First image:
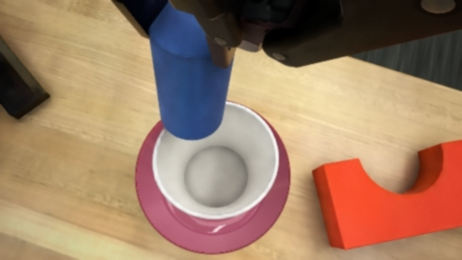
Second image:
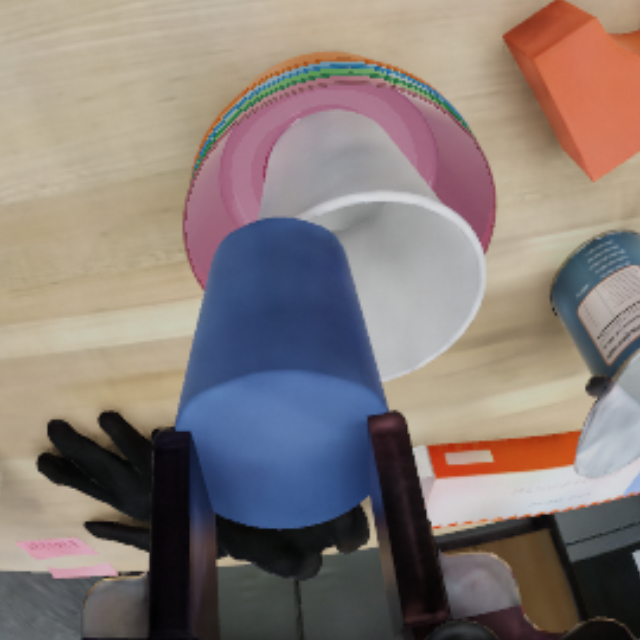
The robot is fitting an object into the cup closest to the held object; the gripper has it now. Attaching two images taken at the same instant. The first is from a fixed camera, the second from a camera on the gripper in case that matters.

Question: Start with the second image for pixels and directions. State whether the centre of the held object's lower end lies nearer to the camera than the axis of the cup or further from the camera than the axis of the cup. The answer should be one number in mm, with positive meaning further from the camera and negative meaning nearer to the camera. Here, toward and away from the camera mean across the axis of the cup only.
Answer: -20.6

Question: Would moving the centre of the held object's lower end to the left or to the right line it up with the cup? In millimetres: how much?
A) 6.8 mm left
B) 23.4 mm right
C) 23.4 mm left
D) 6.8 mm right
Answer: B

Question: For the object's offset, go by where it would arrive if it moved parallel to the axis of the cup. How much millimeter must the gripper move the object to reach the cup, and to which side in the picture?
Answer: 23.4 mm to the right

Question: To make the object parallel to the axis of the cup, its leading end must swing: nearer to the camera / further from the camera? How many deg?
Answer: 13° nearer

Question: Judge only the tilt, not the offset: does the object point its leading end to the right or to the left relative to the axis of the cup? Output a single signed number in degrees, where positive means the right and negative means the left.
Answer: -1

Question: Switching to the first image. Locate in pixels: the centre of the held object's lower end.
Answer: (192, 113)

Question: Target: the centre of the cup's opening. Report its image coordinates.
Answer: (216, 156)

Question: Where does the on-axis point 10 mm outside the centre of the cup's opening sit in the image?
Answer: (216, 153)

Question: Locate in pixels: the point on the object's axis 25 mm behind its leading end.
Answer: (193, 90)

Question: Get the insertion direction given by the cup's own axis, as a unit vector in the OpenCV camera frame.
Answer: [-0.05, 0.28, 0.96]

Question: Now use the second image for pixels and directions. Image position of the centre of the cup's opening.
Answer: (364, 304)

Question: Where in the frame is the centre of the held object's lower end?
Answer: (280, 278)

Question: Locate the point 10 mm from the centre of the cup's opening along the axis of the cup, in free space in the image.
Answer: (369, 325)

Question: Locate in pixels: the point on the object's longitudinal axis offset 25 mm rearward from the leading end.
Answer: (283, 320)

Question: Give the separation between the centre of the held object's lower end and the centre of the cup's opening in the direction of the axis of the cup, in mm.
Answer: 6.4

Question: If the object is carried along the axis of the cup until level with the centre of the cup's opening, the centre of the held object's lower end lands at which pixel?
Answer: (279, 264)

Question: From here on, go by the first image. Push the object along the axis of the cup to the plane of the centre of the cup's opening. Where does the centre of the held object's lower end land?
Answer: (192, 116)
